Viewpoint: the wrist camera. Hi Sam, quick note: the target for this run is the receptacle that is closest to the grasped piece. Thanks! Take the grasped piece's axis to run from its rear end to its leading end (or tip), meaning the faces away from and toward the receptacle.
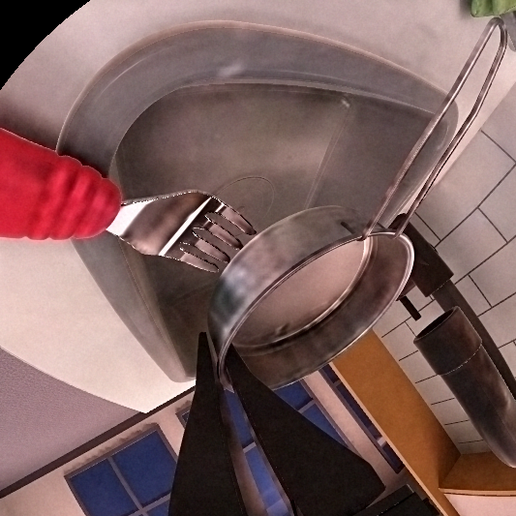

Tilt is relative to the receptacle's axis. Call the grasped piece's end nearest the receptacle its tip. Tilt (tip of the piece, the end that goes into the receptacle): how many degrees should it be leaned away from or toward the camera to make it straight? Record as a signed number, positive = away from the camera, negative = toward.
-14°
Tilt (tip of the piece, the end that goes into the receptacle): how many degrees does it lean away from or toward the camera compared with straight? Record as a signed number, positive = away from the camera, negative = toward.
14°
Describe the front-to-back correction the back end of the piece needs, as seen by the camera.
Leaning away from the camera
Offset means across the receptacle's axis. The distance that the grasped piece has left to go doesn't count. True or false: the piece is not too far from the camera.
True
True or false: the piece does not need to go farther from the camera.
False
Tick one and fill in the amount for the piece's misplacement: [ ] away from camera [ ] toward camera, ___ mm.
Toward camera, 28.0 mm
